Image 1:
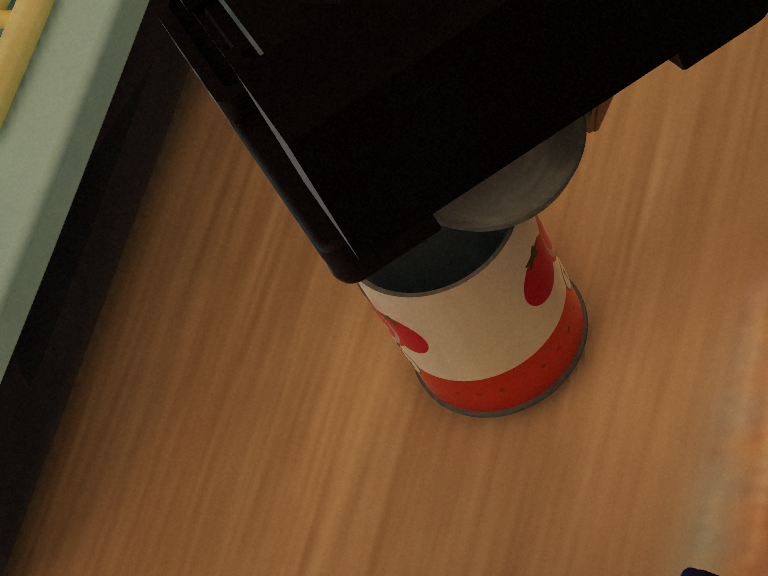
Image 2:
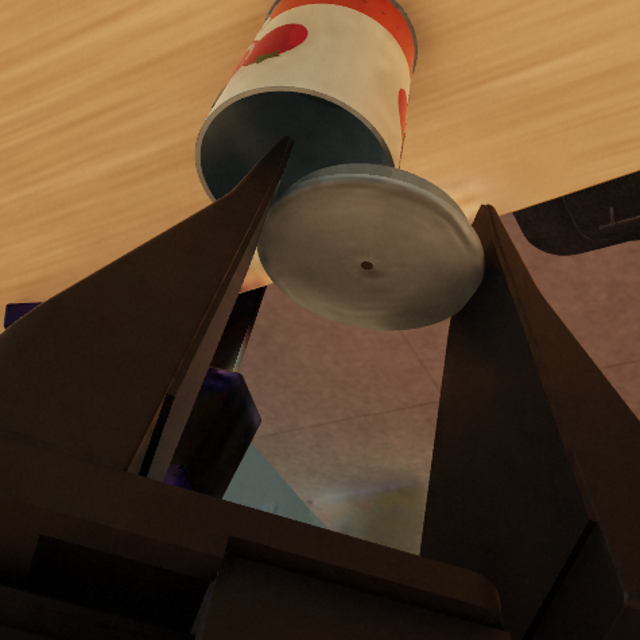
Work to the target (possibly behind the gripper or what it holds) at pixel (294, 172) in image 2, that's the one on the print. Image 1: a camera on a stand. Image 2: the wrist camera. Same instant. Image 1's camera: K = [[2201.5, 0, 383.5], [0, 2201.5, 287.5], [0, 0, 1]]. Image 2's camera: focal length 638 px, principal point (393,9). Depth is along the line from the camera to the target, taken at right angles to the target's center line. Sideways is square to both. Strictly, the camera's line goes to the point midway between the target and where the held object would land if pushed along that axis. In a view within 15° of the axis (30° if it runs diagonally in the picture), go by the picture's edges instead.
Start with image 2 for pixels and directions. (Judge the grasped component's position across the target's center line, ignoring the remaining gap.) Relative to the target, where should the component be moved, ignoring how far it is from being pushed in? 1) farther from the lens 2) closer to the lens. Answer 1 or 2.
2

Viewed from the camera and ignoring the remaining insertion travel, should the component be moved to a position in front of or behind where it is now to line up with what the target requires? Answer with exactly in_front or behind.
in_front

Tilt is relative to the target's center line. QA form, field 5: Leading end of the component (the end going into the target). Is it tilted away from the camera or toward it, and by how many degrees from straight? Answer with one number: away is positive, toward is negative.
-5.9°

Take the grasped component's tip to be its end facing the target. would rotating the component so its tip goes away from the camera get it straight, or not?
yes

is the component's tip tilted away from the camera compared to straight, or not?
no

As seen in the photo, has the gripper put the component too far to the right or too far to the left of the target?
It has put it too far to the right.

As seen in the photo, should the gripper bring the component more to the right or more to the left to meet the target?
It should bring it more to the left.
